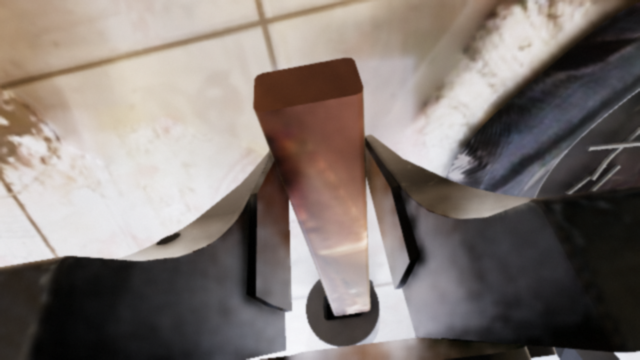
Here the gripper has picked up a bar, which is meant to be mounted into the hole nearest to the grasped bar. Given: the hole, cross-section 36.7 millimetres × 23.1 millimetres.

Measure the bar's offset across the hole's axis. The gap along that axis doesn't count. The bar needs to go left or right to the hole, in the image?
Left

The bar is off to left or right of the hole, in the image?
Right

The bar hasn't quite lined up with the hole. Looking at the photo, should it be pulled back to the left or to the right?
It should be pulled back to the left.
